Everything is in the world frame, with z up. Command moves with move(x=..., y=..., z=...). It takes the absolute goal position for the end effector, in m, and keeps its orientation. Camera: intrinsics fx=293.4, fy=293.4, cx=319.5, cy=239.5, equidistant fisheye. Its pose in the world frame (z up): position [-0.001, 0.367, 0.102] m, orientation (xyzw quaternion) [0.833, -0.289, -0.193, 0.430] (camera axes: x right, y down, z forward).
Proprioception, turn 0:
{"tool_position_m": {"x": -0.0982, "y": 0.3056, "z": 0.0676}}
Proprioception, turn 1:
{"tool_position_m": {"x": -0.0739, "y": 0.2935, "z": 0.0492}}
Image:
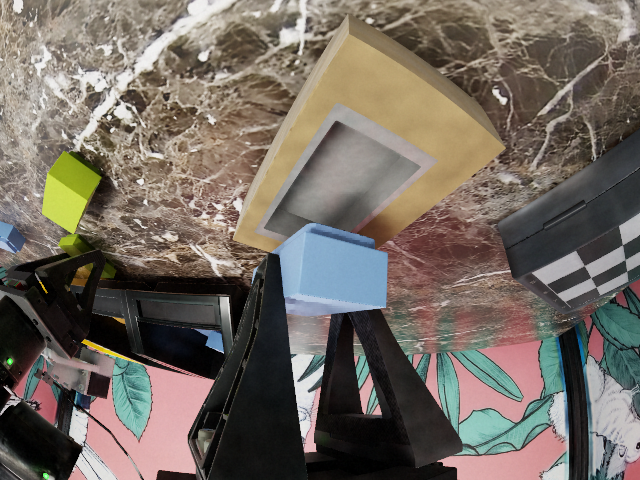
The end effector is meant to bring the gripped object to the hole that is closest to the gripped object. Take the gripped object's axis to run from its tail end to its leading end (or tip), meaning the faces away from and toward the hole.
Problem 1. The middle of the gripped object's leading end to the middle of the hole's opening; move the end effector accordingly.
move(x=-0.0569, y=0.3016, z=0.0360)

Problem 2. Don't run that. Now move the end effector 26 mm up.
move(x=-0.0739, y=0.2935, z=0.0752)

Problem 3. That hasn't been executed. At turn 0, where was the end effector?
{"x": -0.0982, "y": 0.3056, "z": 0.0676}
